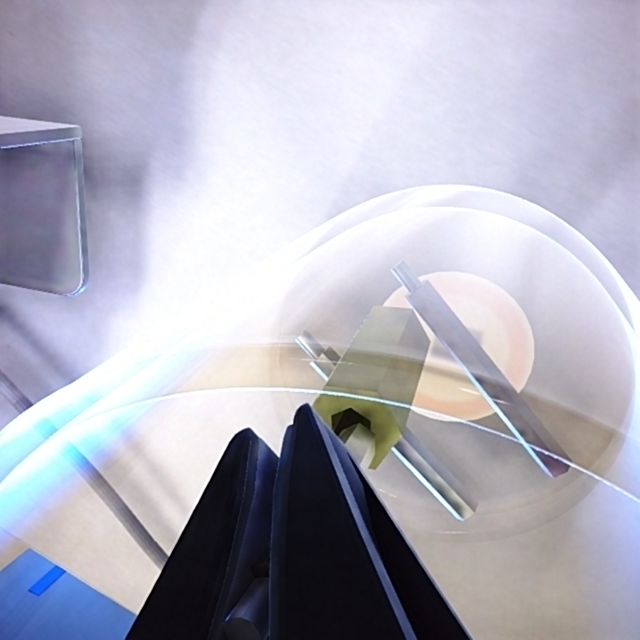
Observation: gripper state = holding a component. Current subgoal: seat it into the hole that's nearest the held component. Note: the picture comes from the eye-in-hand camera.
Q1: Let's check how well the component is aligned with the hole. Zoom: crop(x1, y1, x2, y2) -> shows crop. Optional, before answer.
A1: crop(310, 390, 410, 490)
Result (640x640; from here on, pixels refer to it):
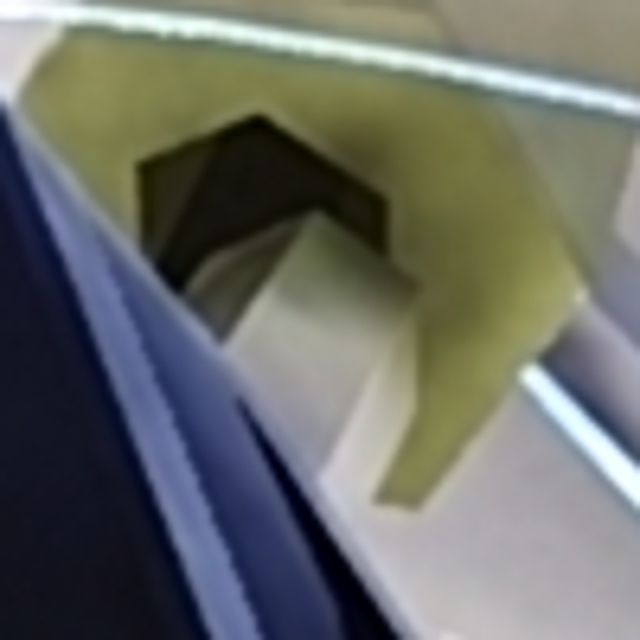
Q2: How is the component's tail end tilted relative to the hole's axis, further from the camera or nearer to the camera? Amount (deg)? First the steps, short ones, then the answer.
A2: If it were straight, the component would be seen about 34° from end-on
It's seen about 19° from end-on
Its tail end leans 34 - 19 = 15° nearer to the camera, so its leading end points further from the camera
So: nearer, 15 degrees
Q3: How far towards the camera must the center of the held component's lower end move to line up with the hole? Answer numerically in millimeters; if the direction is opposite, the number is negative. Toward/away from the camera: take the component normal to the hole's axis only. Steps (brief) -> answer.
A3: Leading end at x=311, y=331, hole at x=262, y=247
Gap along the axis ≈ 1.2 mm
Pushed straight in, it lands at x=323, y=302
Its miss has a component of 24.8 px further from the camera
Scale that way ≈ 37.36 px/mm
Offset = 24.8 / 37.36 = 0.7 mm
So: 0.7
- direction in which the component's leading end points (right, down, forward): [0.23, -0.09, 0.97]
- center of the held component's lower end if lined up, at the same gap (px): x=249, y=275
